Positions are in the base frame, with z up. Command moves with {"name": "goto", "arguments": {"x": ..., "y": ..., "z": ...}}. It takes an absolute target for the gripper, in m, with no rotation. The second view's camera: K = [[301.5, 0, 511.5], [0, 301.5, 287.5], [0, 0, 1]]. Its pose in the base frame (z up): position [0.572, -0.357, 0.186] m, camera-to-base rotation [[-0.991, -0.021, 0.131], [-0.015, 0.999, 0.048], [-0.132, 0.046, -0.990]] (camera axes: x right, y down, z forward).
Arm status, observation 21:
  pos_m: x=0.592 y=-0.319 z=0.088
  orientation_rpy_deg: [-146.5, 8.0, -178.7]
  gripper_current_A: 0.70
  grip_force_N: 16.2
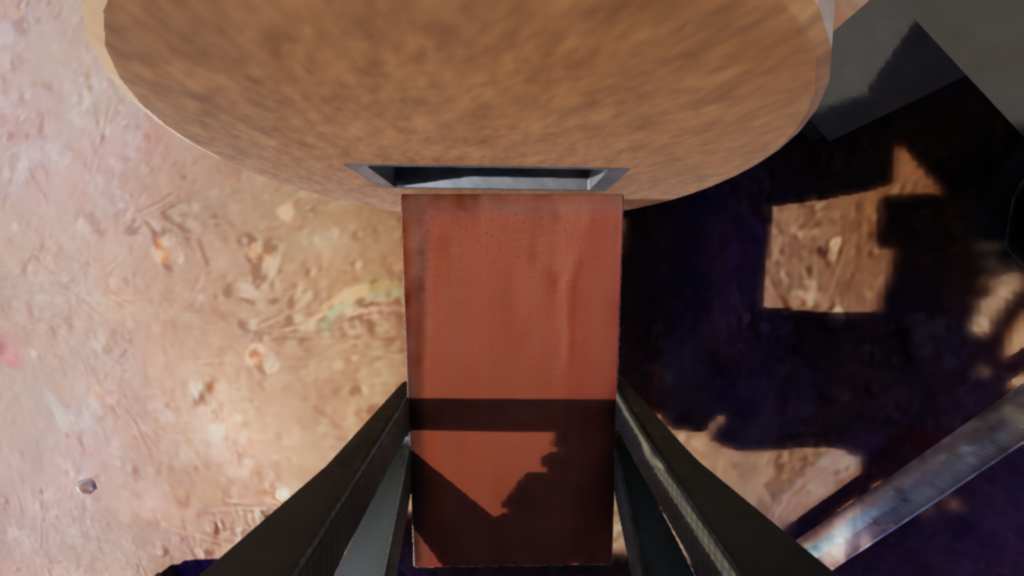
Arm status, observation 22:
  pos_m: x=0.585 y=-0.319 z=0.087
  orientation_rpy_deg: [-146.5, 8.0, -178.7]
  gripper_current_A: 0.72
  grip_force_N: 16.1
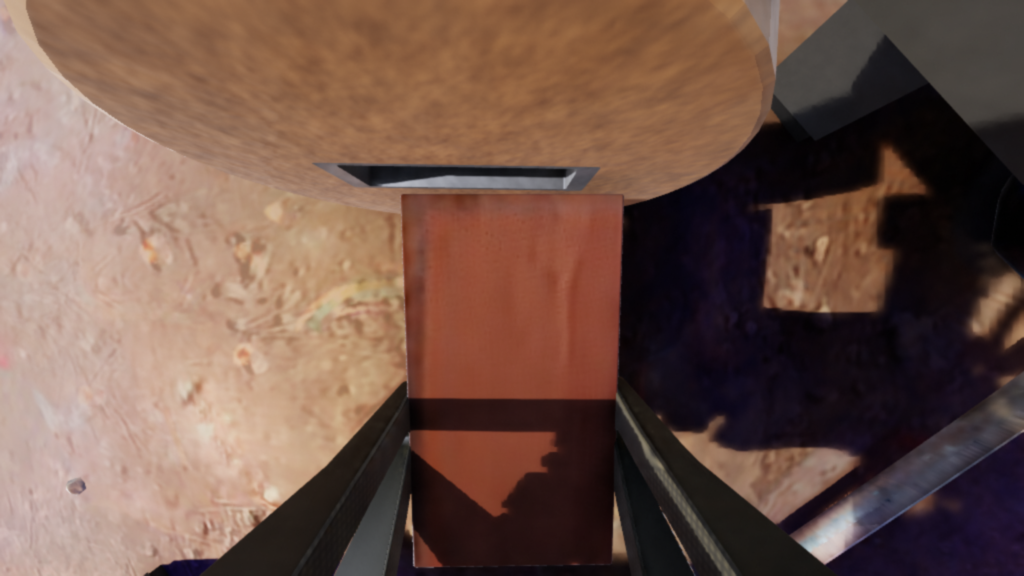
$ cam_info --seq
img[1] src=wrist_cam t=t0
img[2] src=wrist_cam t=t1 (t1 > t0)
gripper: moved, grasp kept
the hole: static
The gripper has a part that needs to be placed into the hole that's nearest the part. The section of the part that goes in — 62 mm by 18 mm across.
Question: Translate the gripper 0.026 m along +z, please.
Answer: {"name": "goto", "arguments": {"x": 0.585, "y": -0.319, "z": 0.113}}
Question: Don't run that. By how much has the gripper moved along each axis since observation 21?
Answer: x=-0.007 y=0.000 z=-0.001
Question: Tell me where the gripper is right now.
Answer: x=0.585 y=-0.319 z=0.087
